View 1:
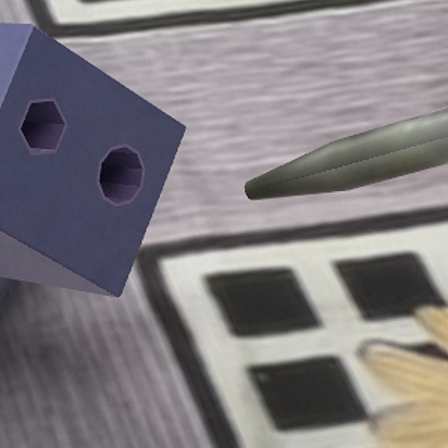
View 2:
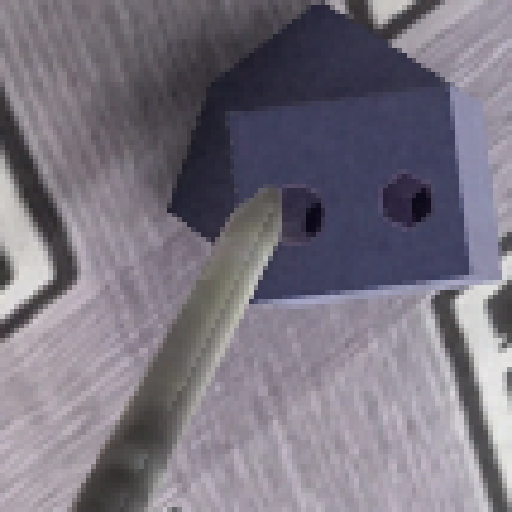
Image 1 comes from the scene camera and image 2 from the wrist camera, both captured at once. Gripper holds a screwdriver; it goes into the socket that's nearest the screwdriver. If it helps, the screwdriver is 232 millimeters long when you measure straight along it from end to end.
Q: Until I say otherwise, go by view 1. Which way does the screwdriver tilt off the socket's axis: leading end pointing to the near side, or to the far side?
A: Near side
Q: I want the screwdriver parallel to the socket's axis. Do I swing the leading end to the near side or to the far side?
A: Far side
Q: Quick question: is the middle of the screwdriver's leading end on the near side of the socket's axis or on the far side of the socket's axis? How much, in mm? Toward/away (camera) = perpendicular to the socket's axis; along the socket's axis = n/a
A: Near side, 2 mm
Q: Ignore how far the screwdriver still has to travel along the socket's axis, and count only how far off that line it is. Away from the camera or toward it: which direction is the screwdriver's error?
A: Toward the camera.
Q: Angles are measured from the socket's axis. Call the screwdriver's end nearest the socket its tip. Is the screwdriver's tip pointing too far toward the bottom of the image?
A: Yes
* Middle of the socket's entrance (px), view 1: [121, 175]
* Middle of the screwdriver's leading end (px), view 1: [250, 190]
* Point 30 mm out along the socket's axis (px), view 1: [281, 192]
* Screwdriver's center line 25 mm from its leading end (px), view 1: [415, 145]
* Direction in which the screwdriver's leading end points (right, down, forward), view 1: [-0.71, 0.21, 0.67]
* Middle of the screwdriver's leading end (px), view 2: [271, 196]
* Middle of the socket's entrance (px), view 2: [295, 215]
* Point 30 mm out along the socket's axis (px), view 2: [249, 205]
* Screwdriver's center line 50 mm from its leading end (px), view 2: [211, 313]
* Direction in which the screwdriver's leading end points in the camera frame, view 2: [0.07, -0.32, 0.95]
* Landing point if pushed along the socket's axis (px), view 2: [311, 205]
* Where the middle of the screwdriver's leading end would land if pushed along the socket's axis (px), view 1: [106, 174]
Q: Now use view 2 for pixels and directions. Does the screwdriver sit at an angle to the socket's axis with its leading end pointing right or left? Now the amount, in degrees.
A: Left, 4 degrees
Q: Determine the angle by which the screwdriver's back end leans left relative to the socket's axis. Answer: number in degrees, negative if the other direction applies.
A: -4
